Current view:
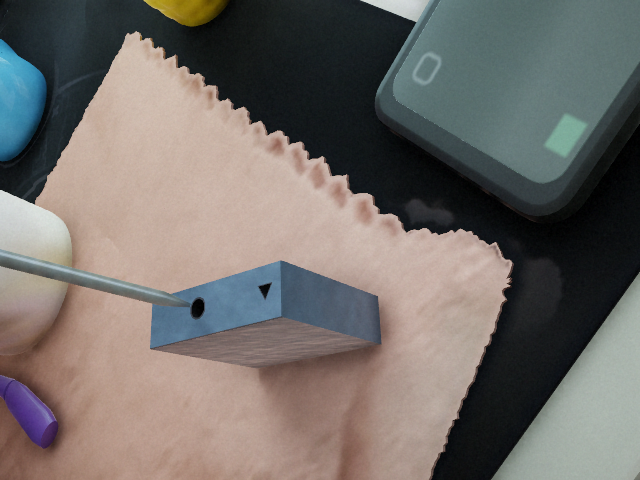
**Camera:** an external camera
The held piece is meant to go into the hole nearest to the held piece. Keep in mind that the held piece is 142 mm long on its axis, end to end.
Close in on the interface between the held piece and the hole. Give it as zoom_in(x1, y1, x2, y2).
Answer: zoom_in(70, 240, 220, 390)
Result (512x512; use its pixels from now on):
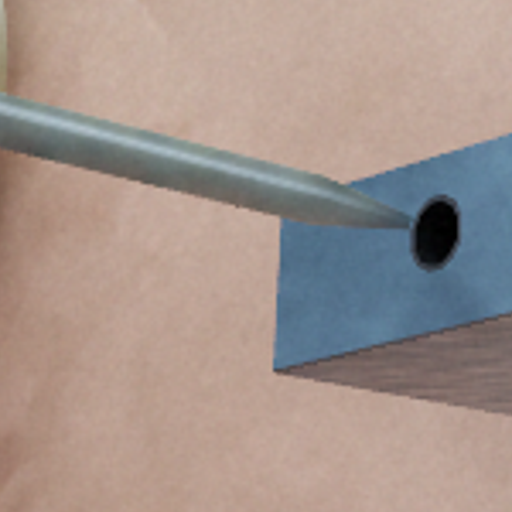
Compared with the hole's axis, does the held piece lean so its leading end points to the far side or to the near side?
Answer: Near side
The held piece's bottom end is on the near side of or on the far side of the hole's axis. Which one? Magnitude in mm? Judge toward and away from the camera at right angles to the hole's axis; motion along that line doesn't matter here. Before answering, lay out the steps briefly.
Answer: Leading end at (408, 222), hole at (436, 233)
Gap along the axis ≈ 3.3 mm
Pushed straight in, it lands at (439, 230)
Its miss has a component of 2.2 px to the near side
Scale that way ≈ 8.1 px/mm
Offset = 2.2 / 8.1 = 0.3 mm
Answer: Near side, 0.3 mm
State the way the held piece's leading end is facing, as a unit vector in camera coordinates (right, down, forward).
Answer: [0.83, 0.27, 0.49]
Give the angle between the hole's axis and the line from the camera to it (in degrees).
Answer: 49°
